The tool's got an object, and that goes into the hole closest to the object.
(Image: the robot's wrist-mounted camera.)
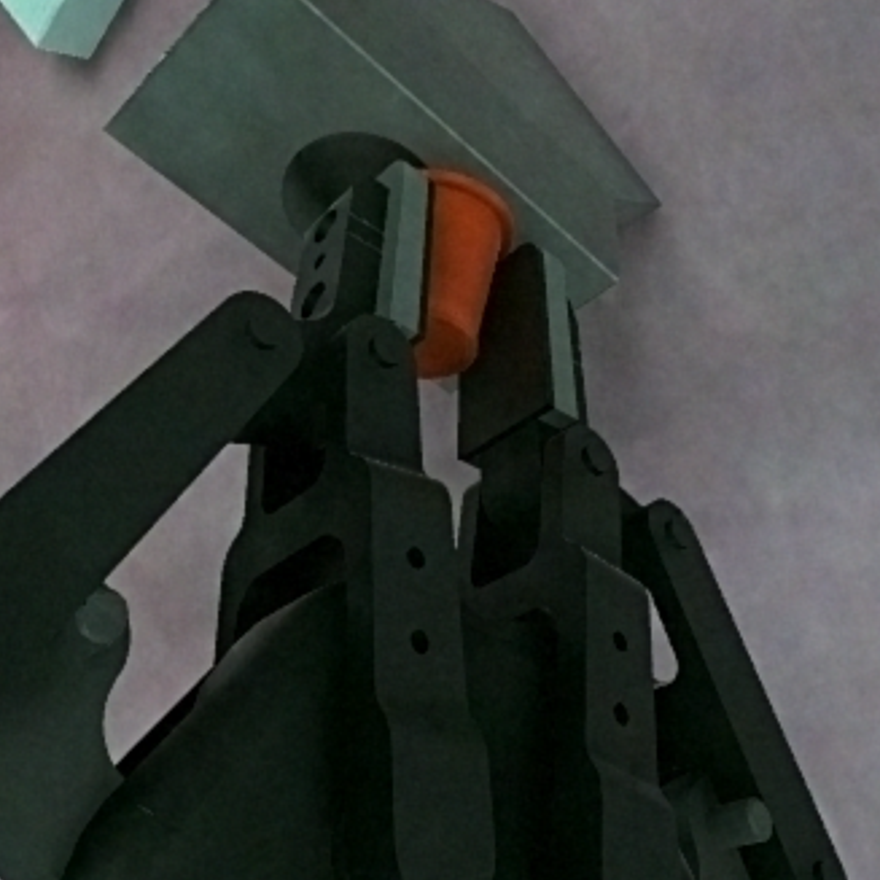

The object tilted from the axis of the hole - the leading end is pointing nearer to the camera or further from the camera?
nearer

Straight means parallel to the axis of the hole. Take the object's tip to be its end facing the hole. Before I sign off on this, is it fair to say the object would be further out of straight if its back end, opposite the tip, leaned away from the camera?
Yes

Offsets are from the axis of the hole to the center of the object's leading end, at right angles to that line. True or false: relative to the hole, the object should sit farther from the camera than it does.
True

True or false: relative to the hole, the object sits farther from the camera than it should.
False

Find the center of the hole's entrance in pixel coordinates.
[362, 203]

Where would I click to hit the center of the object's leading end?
[434, 223]

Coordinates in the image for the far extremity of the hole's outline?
[347, 265]

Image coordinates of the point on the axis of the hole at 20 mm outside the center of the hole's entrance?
[342, 265]

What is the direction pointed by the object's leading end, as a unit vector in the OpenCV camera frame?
[0.11, -0.76, 0.64]

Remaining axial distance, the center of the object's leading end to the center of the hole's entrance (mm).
5 mm

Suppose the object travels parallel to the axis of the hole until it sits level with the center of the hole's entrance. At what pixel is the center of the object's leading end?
[437, 207]

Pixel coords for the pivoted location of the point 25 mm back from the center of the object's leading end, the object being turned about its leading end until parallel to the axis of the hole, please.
[417, 306]
